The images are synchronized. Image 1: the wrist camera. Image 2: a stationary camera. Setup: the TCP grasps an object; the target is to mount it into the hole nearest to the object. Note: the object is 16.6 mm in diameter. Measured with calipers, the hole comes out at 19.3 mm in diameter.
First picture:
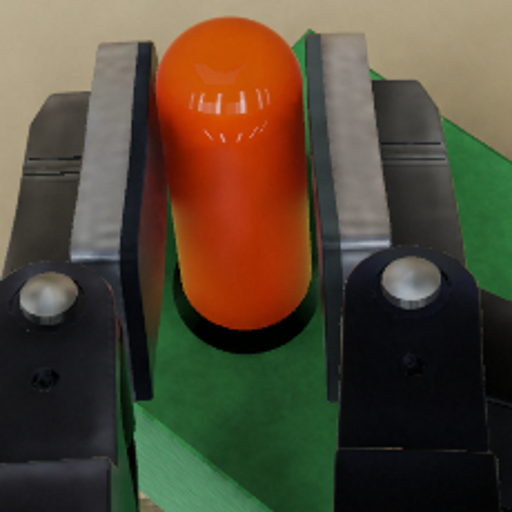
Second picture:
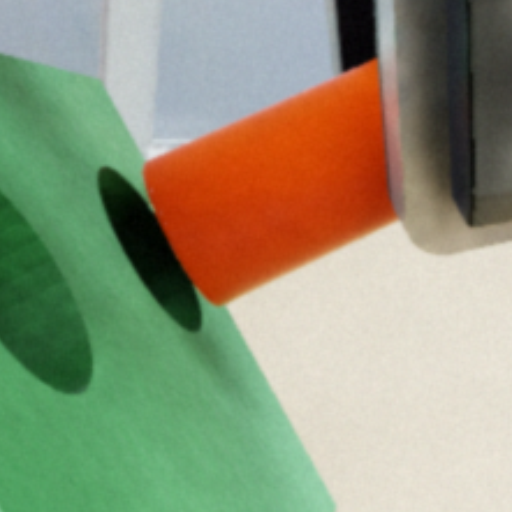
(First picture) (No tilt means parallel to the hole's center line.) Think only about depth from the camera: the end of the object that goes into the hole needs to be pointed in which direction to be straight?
Away from the camera
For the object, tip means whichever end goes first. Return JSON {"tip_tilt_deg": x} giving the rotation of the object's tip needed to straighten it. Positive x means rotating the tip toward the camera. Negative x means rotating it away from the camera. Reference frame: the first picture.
{"tip_tilt_deg": -4}
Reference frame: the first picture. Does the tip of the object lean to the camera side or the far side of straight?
It leans to the camera side, by 4°.
